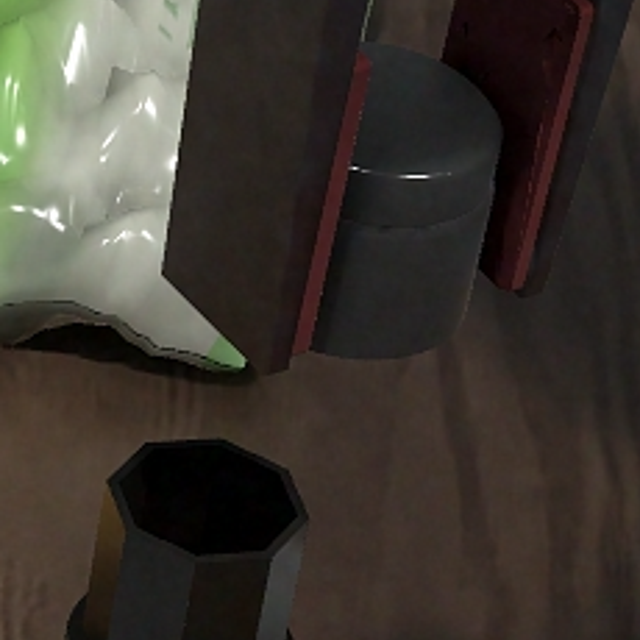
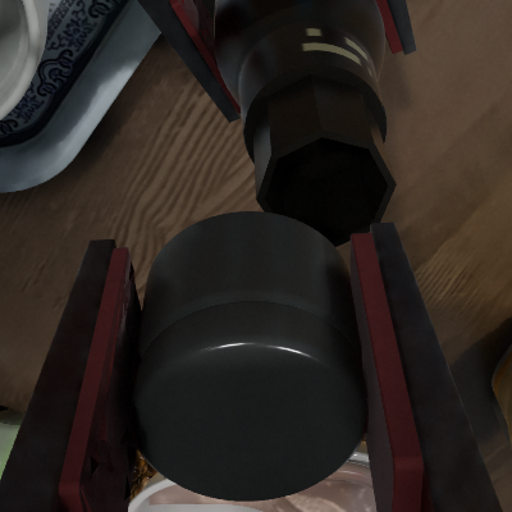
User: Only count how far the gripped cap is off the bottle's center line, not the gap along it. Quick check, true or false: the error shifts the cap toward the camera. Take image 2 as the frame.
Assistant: True
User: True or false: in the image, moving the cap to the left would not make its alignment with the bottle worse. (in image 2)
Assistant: False
